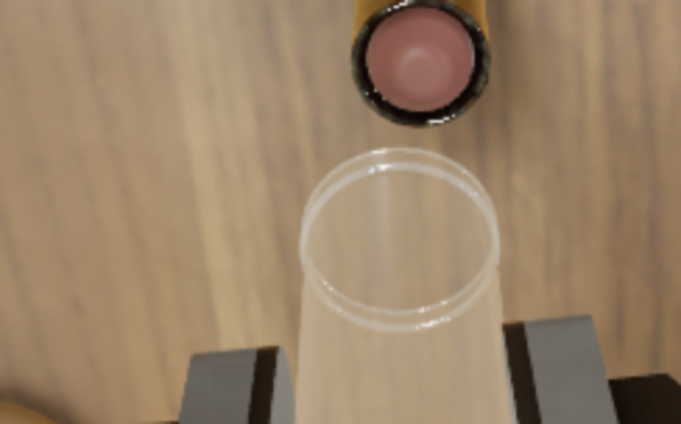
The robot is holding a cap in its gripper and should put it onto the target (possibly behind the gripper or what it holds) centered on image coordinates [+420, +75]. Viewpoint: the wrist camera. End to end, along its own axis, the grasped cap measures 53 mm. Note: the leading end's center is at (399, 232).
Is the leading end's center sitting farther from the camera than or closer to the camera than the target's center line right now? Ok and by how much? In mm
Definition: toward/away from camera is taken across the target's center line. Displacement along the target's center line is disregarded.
4.3 mm farther
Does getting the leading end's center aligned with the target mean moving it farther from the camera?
No
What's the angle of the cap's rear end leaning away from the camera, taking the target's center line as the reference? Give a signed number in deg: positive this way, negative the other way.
+5
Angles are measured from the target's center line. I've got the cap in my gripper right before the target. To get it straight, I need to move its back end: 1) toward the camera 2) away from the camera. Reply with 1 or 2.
1
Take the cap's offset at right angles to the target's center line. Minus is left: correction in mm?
2.2 mm
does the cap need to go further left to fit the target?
no
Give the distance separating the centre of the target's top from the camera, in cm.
18.2 cm
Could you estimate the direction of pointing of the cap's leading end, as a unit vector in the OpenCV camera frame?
[0.00, -0.52, 0.85]
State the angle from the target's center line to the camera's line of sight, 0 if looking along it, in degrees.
22
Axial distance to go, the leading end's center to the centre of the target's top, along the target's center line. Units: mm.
27.5 mm
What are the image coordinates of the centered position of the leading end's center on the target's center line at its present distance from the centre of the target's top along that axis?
(423, 189)
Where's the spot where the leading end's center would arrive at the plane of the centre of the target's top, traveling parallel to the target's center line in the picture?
(400, 113)
